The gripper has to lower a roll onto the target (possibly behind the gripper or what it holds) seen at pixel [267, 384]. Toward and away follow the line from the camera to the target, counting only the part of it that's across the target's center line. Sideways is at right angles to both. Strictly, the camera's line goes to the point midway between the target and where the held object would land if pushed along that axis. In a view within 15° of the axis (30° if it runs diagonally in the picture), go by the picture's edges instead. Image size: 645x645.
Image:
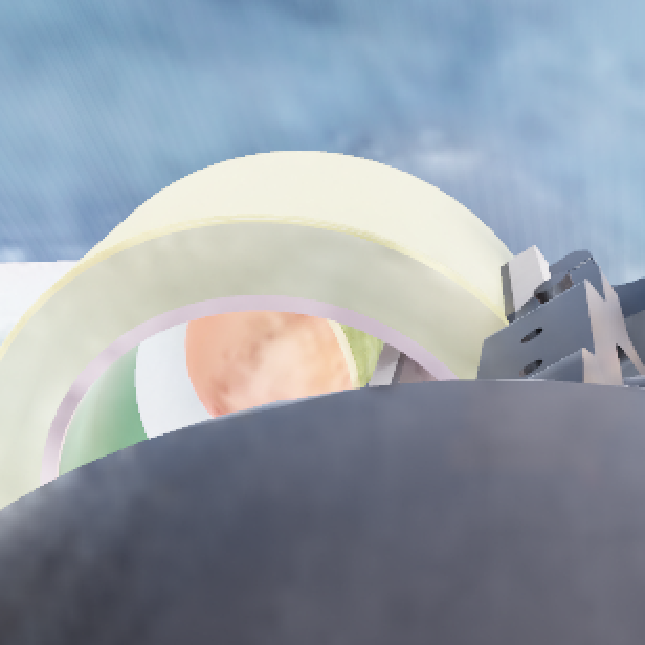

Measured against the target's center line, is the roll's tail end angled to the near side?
no

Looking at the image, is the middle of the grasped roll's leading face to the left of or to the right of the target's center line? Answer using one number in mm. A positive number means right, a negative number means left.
9

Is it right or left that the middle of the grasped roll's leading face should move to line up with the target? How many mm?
left, 9 mm

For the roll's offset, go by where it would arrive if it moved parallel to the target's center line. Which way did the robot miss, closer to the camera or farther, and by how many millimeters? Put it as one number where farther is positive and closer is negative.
-5 mm

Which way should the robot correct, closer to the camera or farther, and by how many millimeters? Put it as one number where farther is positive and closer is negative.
+5 mm

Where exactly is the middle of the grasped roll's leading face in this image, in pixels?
(309, 398)

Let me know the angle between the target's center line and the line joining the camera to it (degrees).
24°

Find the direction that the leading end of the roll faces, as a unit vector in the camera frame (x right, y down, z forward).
[0.06, -0.41, 0.91]

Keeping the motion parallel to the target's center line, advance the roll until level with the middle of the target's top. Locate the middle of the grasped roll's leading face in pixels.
(314, 385)

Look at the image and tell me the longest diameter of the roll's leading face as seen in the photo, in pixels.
495 px

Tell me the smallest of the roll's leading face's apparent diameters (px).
443 px

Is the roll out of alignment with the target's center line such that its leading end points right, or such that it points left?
left

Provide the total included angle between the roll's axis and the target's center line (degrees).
5°
